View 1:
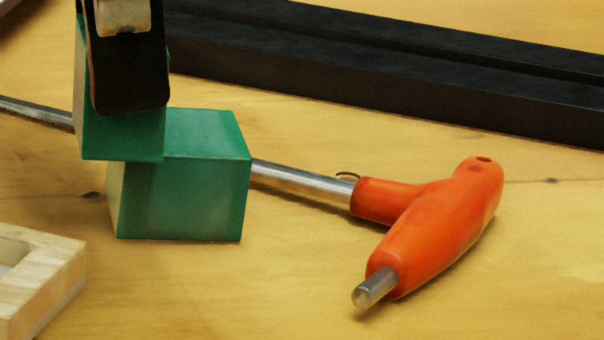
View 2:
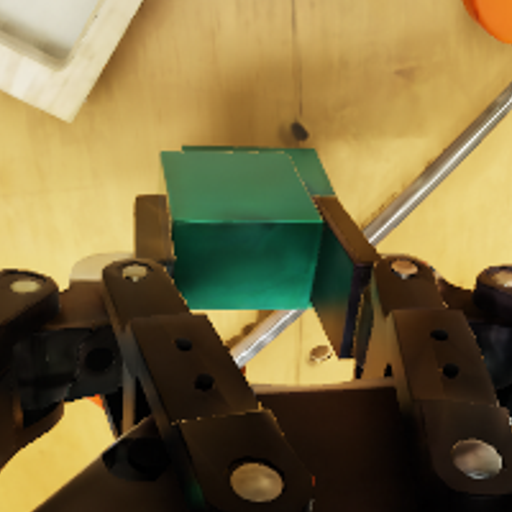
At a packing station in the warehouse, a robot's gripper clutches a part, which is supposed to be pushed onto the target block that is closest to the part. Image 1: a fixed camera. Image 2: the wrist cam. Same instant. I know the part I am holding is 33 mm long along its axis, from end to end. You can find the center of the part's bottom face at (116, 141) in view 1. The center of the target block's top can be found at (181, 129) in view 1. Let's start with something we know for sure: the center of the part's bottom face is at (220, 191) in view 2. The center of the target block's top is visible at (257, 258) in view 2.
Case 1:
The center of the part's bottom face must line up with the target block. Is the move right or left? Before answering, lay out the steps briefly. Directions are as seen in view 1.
Leading end at (116, 141), target block at (181, 129)
Gap along the axis ≈ 0.4 mm
Pushed straight on, it lands at (116, 142)
Its miss has a component of 64.2 px left
Scale that way ≈ 3.41 px/mm
Offset = 64.2 / 3.41 = 18.8 mm
Answer: Right

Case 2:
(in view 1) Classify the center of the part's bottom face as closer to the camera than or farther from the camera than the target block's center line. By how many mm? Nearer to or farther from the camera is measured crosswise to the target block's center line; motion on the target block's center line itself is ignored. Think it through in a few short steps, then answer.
View 1: leading end at (116, 141), target block at (181, 129)
View 2: leading end at (220, 191), target block at (257, 258)
Let g be the gap along the axis, d the offset away from view 1's camera, and s the offset to the right in view 1
s ≈ -18.8 mm
In view 1 it looks -5.1 mm out along the axis: 0.93 g + 0.36 d + 0.01 s = -5.1
In view 2 it looks -4.8 mm across the axis (right is positive): 0.89 d - 0.45 s = -4.8
Solving: g = 0.5 mm, d = -14.9 mm
Answer: Closer, 14.9 mm
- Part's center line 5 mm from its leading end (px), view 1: (117, 125)
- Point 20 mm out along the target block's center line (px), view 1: (187, 66)
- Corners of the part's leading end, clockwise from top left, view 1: (71, 119), (149, 122), (163, 163), (81, 160)
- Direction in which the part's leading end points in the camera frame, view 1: [-0.12, 0.92, 0.37]
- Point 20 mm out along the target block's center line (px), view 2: (269, 306)
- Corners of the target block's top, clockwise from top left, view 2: (187, 197), (342, 199), (318, 311), (177, 312)
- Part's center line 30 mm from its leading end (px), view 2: (235, 264)
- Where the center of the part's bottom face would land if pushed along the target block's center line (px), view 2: (220, 190)
